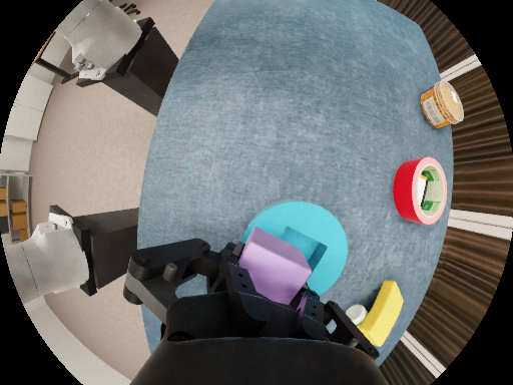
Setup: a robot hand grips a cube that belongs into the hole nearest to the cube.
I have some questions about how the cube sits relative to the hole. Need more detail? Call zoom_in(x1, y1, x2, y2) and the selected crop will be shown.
zoom_in(160, 140, 380, 360)
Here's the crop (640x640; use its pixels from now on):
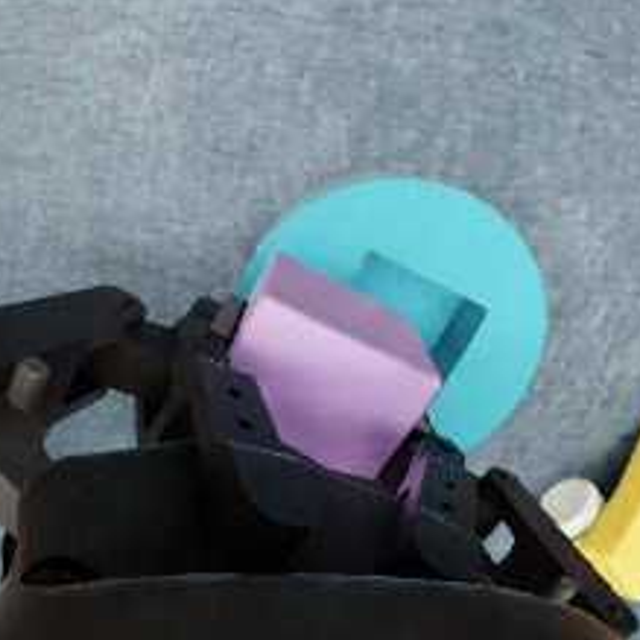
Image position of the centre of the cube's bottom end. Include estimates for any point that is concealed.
(305, 348)
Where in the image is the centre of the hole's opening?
(394, 344)
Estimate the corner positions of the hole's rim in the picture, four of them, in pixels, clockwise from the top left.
(368, 248), (490, 309), (414, 427), (294, 374)
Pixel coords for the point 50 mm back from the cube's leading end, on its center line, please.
(303, 424)
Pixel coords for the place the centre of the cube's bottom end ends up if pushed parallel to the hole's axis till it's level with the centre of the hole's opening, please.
(306, 326)
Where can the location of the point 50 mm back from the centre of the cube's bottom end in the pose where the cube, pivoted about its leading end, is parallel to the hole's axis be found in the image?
(303, 423)
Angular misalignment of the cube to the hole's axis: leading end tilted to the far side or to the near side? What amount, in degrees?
Near side, 0.3 degrees
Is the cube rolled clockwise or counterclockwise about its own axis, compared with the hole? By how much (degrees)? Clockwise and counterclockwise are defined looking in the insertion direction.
Clockwise, 0.1 degrees
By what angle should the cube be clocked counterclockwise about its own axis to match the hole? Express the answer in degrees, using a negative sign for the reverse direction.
0.1
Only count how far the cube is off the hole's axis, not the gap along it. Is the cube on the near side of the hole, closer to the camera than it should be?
Yes
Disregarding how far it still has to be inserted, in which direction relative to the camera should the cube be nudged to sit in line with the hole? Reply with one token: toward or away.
away
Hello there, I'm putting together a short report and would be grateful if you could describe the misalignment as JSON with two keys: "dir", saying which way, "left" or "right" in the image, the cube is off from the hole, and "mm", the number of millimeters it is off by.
{"dir": "left", "mm": 31}
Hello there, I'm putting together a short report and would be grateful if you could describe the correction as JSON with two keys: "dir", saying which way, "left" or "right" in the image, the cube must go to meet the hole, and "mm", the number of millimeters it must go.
{"dir": "right", "mm": 31}
